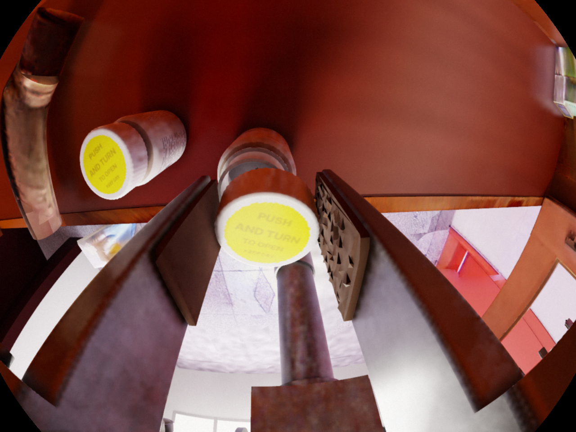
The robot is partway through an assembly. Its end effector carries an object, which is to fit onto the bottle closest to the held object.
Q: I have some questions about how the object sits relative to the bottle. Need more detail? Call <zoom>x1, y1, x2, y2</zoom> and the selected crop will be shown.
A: <zoom>170, 100, 360, 290</zoom>
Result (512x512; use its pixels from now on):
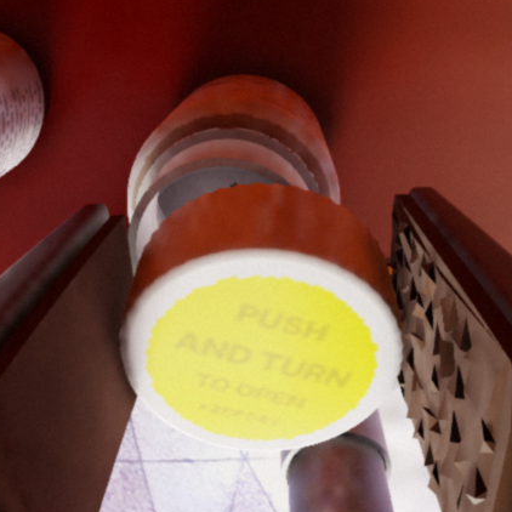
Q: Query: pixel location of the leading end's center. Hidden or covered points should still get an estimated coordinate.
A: (262, 296)
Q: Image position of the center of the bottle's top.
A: (222, 252)
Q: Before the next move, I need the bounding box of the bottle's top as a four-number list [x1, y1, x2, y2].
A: [128, 158, 320, 336]
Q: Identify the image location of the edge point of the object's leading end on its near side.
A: (280, 183)
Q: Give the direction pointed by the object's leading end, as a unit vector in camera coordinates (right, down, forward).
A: [-0.06, -0.64, 0.76]
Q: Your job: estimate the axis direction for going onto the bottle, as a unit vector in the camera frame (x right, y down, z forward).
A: [-0.06, -0.48, 0.88]
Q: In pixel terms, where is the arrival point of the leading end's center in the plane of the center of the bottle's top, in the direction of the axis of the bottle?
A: (263, 269)
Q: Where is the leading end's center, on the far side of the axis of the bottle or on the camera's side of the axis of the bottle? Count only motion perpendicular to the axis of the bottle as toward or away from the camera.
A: Far side
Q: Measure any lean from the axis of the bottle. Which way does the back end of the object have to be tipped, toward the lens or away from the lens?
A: Toward the lens
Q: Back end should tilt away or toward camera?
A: toward
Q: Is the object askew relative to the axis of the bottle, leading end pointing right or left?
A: Left
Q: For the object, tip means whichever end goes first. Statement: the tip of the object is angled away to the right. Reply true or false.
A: false
